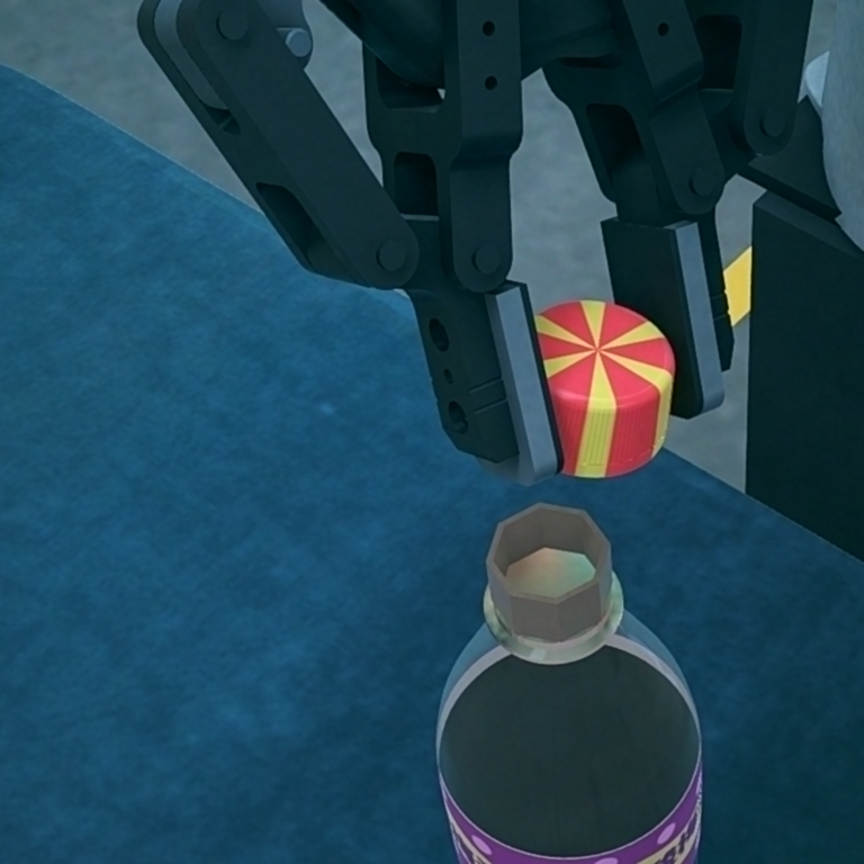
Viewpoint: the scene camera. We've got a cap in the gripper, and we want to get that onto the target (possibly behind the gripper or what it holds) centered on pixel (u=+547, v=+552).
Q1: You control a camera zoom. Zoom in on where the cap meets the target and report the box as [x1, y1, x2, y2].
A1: [330, 280, 750, 700]
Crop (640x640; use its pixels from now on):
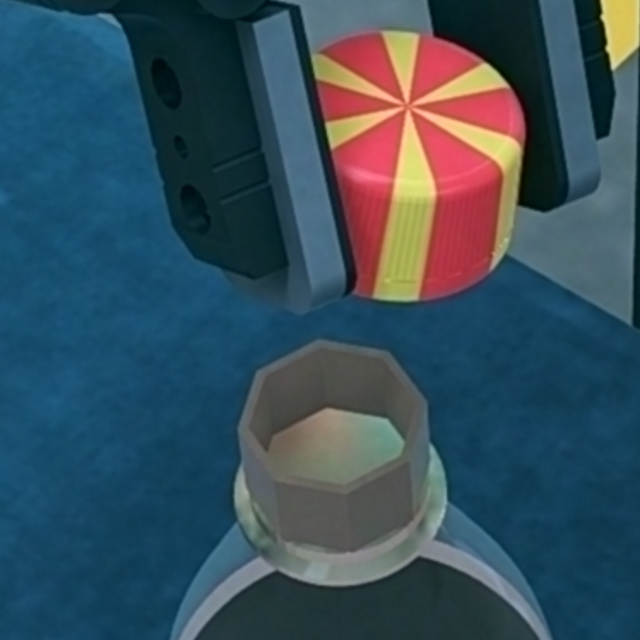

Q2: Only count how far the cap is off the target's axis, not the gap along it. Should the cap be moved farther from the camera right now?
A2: Yes

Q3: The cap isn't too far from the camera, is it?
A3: No, it isn't.

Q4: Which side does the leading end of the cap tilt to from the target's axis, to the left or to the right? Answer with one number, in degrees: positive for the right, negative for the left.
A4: -11

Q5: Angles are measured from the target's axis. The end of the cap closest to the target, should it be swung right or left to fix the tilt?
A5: It should be swung right.

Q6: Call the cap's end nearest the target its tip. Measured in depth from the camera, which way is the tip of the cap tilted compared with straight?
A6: Toward the camera

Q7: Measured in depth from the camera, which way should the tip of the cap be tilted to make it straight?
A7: Away from the camera

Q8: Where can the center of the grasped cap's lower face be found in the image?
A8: (386, 210)

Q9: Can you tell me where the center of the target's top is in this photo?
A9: (332, 415)

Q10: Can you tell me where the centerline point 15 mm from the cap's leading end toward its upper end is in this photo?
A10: (404, 124)

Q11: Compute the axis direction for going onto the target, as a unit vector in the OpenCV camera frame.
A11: [0.10, 0.62, 0.78]

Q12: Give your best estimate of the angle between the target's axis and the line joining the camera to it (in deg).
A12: 35°

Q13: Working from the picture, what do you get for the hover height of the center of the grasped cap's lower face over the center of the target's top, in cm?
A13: 4.58 cm

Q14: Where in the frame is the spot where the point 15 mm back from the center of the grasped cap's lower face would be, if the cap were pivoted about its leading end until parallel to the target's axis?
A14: (381, 133)

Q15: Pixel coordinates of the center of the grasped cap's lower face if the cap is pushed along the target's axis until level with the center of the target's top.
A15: (402, 419)
